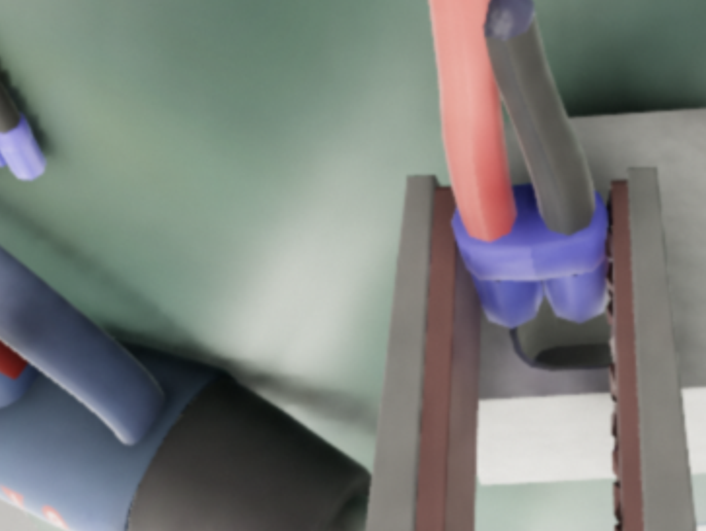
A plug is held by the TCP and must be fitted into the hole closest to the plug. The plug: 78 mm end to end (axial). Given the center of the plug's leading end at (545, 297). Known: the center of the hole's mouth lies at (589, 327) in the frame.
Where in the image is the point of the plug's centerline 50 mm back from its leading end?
(502, 86)

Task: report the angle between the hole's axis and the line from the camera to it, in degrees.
24 deg

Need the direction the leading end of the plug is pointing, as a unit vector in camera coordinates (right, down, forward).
[0.10, 0.57, 0.81]

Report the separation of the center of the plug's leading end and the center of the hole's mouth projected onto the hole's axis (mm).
1.3 mm

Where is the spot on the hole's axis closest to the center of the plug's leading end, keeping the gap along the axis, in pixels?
(588, 323)

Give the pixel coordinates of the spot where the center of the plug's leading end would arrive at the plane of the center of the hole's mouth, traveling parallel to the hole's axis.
(545, 301)

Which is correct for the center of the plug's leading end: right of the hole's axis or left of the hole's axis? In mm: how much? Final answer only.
Left, 5.6 mm

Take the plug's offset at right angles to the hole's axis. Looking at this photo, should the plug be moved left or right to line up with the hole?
It should be moved right.

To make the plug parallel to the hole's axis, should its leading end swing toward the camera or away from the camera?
Toward

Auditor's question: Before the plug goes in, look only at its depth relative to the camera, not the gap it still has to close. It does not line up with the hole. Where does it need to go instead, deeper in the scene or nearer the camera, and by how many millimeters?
Nearer the camera, 4.4 mm

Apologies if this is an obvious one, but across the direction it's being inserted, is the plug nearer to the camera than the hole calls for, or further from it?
further
